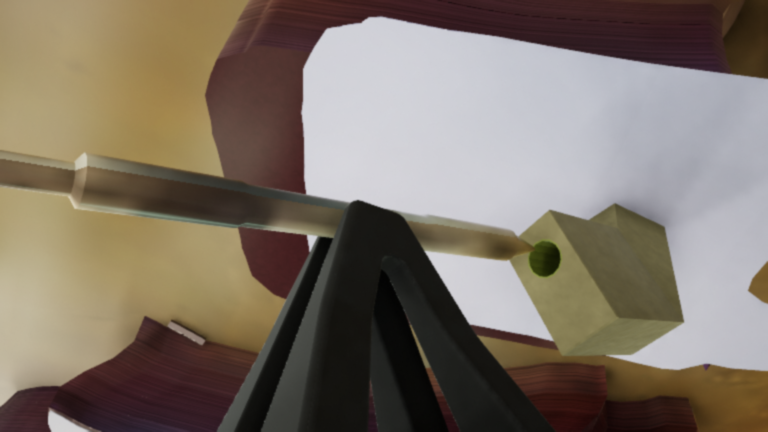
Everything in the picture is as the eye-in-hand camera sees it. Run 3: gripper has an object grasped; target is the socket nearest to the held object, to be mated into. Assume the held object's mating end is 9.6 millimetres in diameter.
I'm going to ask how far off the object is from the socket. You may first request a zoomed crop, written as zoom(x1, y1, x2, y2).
zoom(460, 190, 600, 330)
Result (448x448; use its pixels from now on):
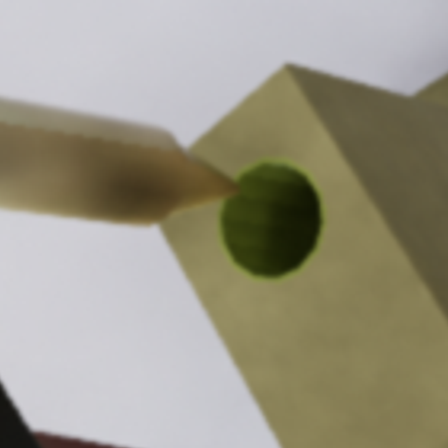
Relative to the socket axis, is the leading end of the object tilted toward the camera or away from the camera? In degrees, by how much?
toward, 3.2°
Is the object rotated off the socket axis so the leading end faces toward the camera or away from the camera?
toward
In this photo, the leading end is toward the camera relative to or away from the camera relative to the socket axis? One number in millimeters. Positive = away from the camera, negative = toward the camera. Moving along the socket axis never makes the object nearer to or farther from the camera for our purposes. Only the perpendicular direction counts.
3.8
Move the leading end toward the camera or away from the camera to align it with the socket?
toward
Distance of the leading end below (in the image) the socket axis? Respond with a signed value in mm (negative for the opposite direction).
-2.3
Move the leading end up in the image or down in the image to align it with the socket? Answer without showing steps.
down
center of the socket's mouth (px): [270, 220]
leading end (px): [236, 188]
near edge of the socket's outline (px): [321, 229]
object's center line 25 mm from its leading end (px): [55, 161]
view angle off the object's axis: 37.9°
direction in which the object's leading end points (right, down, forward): [0.79, 0.13, 0.60]
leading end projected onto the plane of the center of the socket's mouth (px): [241, 189]
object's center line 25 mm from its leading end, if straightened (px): [68, 156]
